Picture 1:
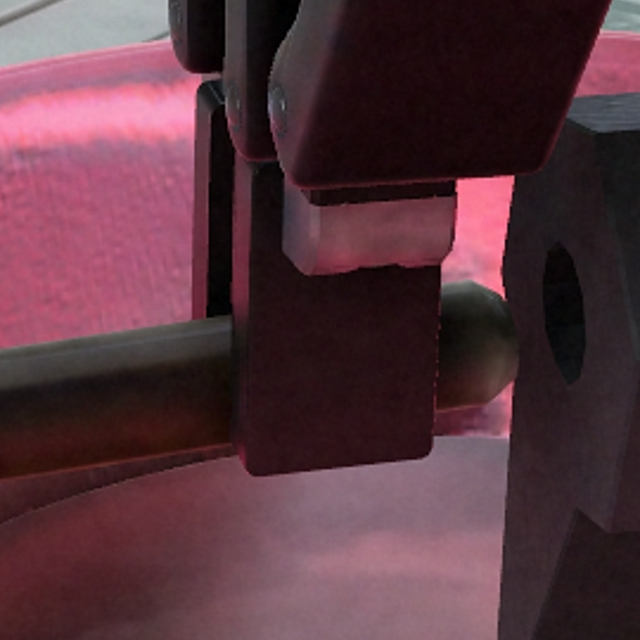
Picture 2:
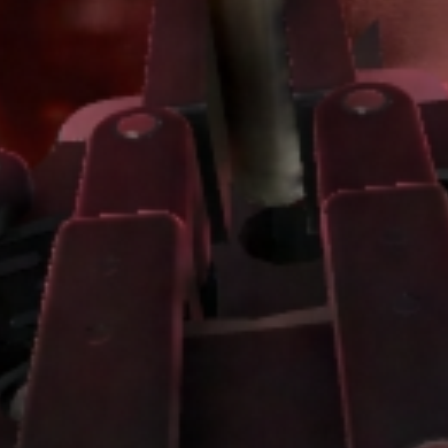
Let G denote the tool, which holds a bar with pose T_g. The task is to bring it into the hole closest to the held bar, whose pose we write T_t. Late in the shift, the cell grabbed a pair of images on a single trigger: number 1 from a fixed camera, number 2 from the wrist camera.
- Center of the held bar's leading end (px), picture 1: (517, 336)
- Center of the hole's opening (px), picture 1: (563, 313)
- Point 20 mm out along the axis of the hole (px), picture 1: (400, 329)
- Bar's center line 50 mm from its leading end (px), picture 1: (99, 400)
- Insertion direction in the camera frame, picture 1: [0.95, -0.10, 0.29]
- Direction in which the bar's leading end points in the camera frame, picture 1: [0.94, -0.15, 0.29]
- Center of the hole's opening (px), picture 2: (290, 232)
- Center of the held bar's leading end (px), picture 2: (276, 197)
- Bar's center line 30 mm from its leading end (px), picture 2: (255, 25)
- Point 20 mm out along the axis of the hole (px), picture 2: (282, 127)
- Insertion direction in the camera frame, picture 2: [0.06, 0.91, 0.41]
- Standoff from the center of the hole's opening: 6 mm
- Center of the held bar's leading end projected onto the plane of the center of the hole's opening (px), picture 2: (279, 228)
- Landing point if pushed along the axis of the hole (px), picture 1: (567, 331)
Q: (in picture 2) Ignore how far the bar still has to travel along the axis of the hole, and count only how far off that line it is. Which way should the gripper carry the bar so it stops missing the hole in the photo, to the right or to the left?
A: It should carry it to the right.
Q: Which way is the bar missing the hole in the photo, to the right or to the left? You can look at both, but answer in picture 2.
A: It's missing it to the left.
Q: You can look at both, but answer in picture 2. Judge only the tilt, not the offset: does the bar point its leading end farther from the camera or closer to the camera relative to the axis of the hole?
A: Closer
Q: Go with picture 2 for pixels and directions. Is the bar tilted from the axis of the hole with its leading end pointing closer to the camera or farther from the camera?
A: Closer
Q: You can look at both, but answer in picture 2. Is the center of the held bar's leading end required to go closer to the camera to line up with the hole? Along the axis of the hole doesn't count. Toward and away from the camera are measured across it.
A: Yes
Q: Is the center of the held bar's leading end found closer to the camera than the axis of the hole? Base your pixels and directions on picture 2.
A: No
